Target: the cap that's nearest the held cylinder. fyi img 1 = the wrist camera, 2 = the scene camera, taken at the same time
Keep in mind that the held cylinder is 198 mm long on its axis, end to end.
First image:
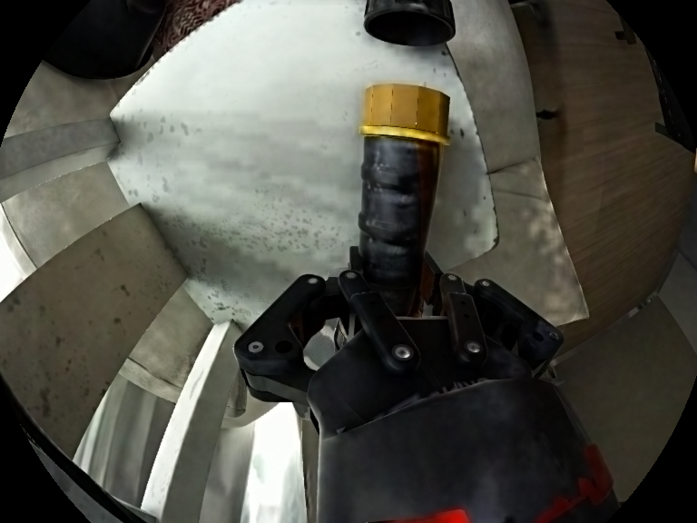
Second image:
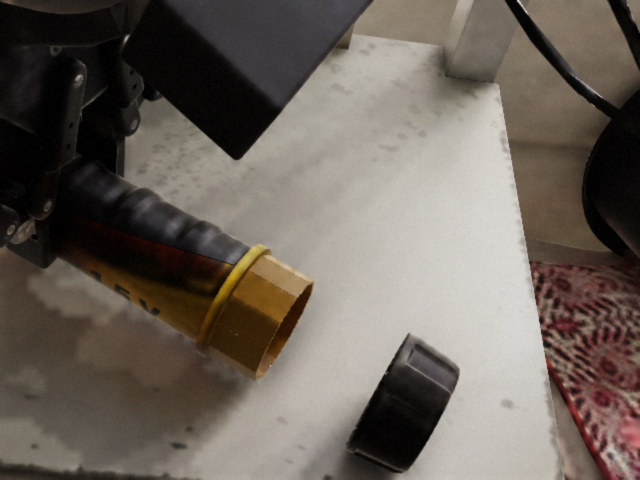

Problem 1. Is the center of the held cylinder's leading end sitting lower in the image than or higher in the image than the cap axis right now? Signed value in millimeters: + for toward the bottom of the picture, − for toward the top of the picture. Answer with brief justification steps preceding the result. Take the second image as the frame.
Leading end at [285, 330], cap at [376, 389]
Gap along the axis ≈ 42.7 mm
Pushed straight in, it lands at [379, 384]
Its miss has a component of 5.2 px toward the top of the picture
Scale that way ≈ 2.56 px/mm
Offset = 5.2 / 2.56 = 2.0 mm
Answer: -2.0

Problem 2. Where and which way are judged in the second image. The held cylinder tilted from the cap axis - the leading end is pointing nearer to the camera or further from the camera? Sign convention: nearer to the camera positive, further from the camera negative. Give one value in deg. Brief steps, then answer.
If it were straight, the held cylinder would be seen about 96° from end-on
It's seen about 98° from end-on
Its rear end leans 98 - 96 = 2° further from the camera, so its leading end points nearer to the camera
Answer: 2

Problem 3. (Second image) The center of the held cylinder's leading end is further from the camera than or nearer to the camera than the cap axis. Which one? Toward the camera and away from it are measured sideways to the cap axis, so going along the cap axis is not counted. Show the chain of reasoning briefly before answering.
The second image: leading end at [285, 330], cap at [376, 389]
The first image: leading end at [408, 93], cap at [409, 30]
Let g be the gap along the axis, d the offset away from the second image's camera, and s the offset downward in the second image
s ≈ -2.0 mm
In the second image it looks 42.6 mm out along the axis: 1.0 g + 0.01 d = 42.6
In the first image it looks 0.4 mm across the axis (right is positive): -0.71 d + 0.71 s = 0.4
Solving: g = 42.6 mm, d = -2.6 mm
Answer: Nearer
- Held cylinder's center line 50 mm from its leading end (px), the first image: [400, 180]
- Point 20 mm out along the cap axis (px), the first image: [408, 59]
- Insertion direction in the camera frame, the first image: [0.04, -0.90, -0.44]
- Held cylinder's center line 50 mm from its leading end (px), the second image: [179, 269]
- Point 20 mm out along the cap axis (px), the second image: [332, 363]
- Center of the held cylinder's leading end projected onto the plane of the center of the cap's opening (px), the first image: [410, 28]
